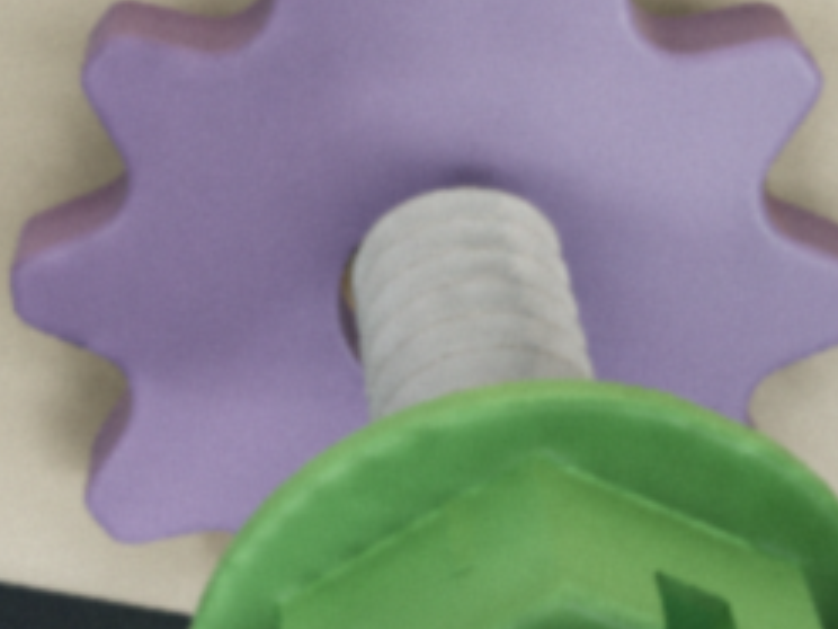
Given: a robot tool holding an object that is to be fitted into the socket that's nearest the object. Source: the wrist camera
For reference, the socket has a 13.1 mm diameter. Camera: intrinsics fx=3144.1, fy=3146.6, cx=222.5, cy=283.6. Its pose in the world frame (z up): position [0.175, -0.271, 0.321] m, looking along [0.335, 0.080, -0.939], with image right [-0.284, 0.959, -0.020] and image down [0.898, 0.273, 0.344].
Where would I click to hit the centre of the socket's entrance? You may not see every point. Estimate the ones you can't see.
(444, 303)

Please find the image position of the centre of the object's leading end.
(466, 259)

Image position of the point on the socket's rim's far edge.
(458, 400)

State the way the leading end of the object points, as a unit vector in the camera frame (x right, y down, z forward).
[-0.02, -0.45, 0.89]

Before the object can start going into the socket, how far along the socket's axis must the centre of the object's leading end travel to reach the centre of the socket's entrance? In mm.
4.1 mm

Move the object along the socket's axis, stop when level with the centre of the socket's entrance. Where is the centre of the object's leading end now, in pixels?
(463, 236)

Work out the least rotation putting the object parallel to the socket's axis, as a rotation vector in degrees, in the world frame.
[4, -6, 0]

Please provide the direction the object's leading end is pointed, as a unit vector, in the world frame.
[-0.10, -0.07, -0.99]

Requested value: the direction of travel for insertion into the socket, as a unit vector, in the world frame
[0.00, 0.00, -1.00]

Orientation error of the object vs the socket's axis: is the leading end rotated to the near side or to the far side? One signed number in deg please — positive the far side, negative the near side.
-7

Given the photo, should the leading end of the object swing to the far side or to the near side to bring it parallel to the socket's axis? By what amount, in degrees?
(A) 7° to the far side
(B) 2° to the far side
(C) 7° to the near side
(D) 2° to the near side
A

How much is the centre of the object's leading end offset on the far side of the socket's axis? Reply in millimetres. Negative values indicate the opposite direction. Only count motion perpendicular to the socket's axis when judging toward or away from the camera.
-4.2

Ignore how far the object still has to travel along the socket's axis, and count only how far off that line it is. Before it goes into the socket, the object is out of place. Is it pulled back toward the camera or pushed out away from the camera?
Pulled back

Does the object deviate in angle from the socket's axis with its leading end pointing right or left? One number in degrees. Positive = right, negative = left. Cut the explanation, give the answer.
-1

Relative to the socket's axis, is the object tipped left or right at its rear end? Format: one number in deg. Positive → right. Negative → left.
1
